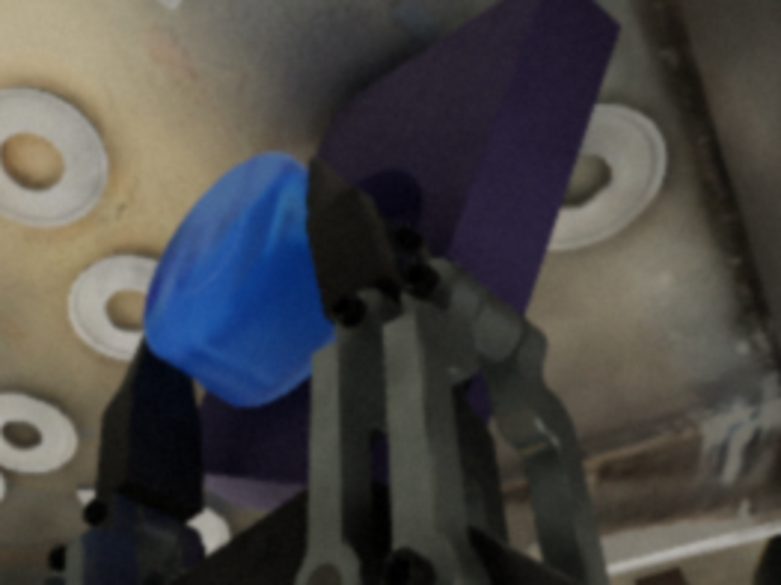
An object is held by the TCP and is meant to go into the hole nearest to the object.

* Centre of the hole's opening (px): (330, 271)
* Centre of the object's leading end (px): (286, 300)
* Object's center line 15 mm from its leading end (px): (241, 269)
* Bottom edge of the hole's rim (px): (261, 370)
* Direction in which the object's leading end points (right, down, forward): [0.77, 0.47, 0.44]
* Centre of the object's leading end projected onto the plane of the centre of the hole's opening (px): (303, 311)

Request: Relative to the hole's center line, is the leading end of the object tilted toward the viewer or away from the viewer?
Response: Away

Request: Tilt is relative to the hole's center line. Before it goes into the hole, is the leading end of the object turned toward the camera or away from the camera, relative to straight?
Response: away

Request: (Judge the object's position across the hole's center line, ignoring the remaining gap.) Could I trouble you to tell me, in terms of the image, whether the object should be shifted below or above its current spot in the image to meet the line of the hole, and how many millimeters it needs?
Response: Above, 12.0 mm
